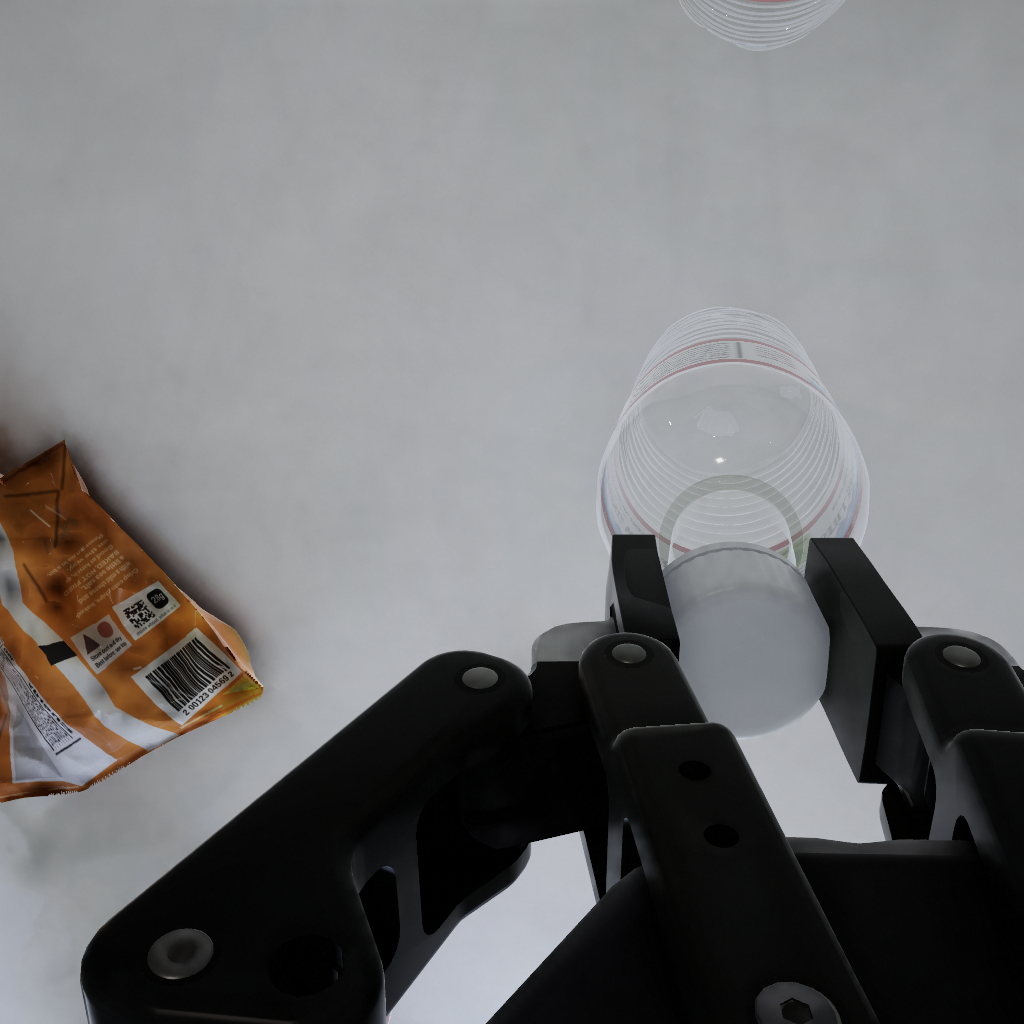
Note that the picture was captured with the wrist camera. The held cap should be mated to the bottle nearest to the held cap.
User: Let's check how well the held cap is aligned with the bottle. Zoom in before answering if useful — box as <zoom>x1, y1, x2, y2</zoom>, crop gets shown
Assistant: <zoom>540, 340, 920, 720</zoom>
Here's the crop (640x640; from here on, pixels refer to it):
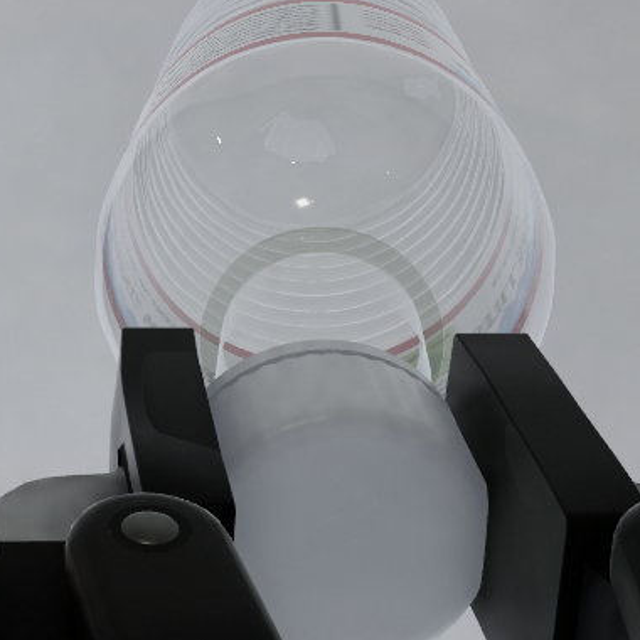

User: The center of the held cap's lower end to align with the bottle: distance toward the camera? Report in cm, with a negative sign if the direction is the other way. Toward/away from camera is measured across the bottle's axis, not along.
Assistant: -0.3

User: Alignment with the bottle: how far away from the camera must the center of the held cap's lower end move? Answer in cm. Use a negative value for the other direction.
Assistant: +0.3

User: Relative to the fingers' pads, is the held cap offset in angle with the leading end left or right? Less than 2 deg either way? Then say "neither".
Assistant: neither

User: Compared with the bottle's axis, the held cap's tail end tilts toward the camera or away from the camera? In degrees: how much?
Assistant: away, 5 deg

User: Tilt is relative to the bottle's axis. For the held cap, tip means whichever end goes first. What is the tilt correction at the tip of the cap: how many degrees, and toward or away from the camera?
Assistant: 5° away from the camera

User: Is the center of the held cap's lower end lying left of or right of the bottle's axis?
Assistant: left

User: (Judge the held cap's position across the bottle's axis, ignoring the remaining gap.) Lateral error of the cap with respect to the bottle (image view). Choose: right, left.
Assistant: Left

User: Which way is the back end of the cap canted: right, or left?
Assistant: It's canted right.
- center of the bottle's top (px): (320, 345)
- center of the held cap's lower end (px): (314, 470)
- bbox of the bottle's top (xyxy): [199, 231, 443, 457]
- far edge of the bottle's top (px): (324, 458)
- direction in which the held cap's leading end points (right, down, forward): [0.03, -0.37, 0.93]
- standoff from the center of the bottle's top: 4.6 cm
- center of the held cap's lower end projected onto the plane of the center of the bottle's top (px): (309, 324)
